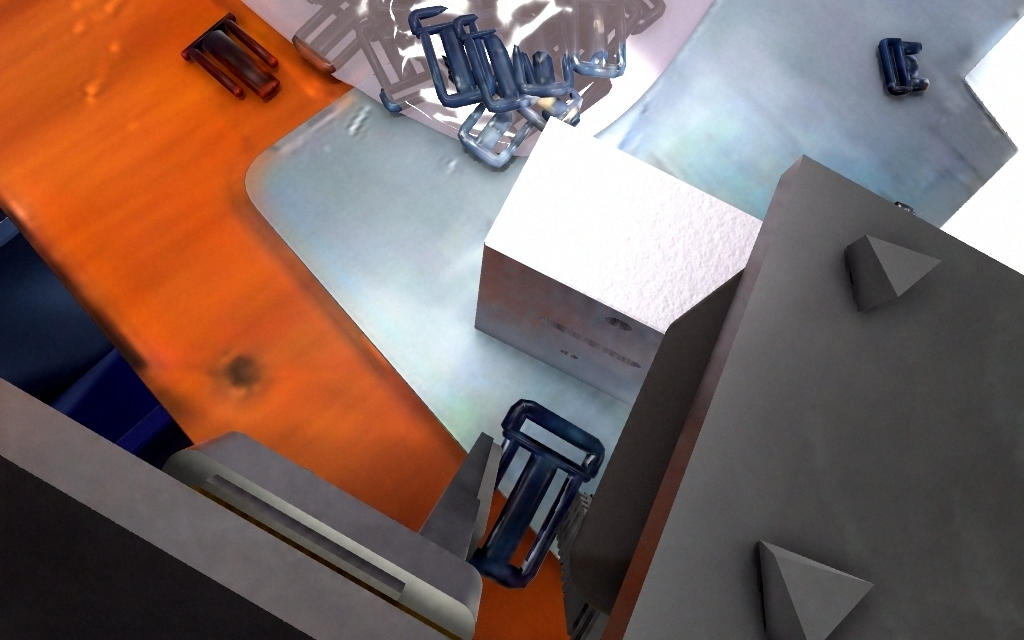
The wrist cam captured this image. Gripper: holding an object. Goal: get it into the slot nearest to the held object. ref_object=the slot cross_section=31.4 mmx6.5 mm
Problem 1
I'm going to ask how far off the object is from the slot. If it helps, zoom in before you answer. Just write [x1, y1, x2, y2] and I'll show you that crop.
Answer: [420, 220, 840, 640]
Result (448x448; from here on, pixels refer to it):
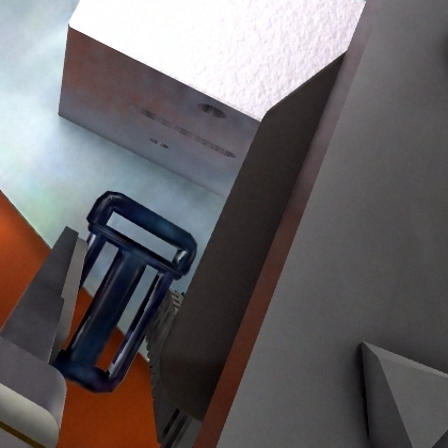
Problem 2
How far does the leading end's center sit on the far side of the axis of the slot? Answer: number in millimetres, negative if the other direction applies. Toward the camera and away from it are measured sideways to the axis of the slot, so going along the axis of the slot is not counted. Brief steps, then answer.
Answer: Leading end at [155, 213], slot at [180, 130]
Gap along the axis ≈ 22.0 mm
Pushed straight in, it lands at [191, 134]
Its miss has a component of 0.4 px to the near side
Scale that way ≈ 0.88 px/mm
Offset = 0.4 / 0.88 = 0.5 mm
=> -0.5
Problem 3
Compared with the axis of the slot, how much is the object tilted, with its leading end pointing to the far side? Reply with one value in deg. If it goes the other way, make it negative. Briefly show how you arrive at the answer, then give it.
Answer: Leading end at [155, 213]
30 mm back along its center line: [96, 325]
If it were straight, that would be at [102, 328]
The difference has a component of 0.0 px to the far side
At about 0.56 px/mm, that's 0.0 / 0.56 = 0.0 mm
Its tail end leans asin(0.0 / 30) = 0° that way
=> 0
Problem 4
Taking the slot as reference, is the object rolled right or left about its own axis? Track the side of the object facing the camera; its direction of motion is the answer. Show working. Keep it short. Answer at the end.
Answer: Across its leading end, its midline runs from [109, 186] to [199, 239]
Matched to the slot, that would run from [107, 186] to [203, 240]
So it's rolled about 11° right
=> right
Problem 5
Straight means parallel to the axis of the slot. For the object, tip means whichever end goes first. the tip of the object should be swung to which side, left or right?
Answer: left
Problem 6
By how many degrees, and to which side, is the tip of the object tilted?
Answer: 3° to the right
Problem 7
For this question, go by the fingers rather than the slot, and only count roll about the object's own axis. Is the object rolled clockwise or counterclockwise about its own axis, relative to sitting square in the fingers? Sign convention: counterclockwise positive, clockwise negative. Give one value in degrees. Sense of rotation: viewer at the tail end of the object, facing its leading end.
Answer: -12
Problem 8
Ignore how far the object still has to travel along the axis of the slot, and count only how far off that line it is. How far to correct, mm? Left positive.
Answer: 3.0 mm
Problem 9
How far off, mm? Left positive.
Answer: -3.0 mm
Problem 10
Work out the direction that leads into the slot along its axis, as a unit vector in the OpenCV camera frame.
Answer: [0.44, -0.88, 0.20]
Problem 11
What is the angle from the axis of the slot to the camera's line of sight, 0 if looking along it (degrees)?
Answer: 77 degrees
